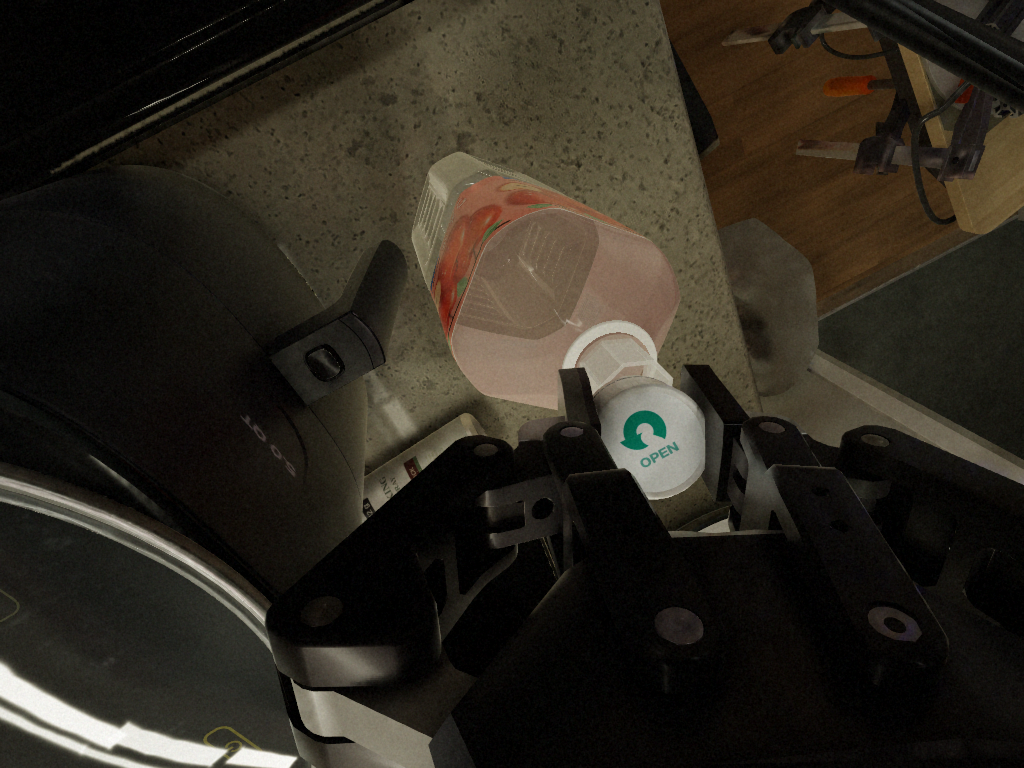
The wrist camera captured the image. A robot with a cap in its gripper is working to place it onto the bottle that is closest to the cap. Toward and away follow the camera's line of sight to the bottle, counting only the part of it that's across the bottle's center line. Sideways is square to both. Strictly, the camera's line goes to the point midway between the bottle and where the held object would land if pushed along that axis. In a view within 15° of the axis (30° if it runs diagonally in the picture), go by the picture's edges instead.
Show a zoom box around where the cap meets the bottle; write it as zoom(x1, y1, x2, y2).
zoom(510, 310, 740, 540)
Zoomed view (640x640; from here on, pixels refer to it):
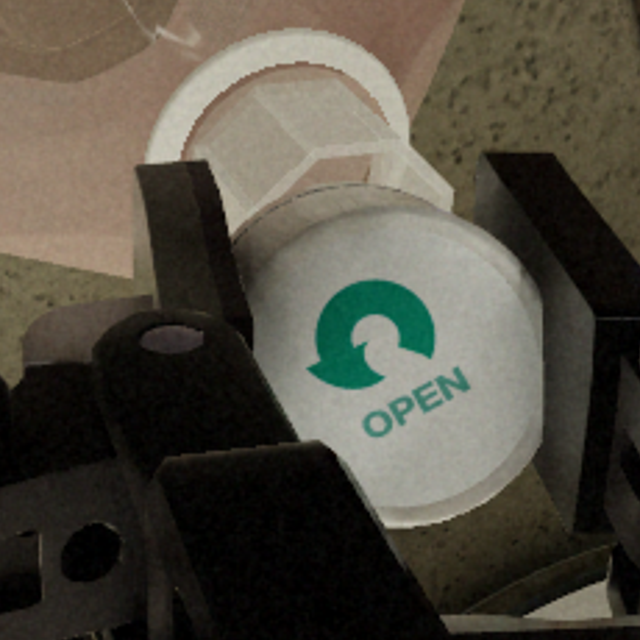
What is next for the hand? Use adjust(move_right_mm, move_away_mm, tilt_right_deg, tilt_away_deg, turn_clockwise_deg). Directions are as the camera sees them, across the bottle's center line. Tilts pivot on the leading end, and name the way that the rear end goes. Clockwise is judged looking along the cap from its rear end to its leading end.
adjust(6.3, -1.7, -2, 25, 0)
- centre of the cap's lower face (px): (346, 332)
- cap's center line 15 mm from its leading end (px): (374, 361)
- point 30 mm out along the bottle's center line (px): (485, 392)
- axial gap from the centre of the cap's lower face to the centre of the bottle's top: 9.0 mm
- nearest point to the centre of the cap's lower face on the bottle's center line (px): (385, 282)
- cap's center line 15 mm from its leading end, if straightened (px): (411, 411)
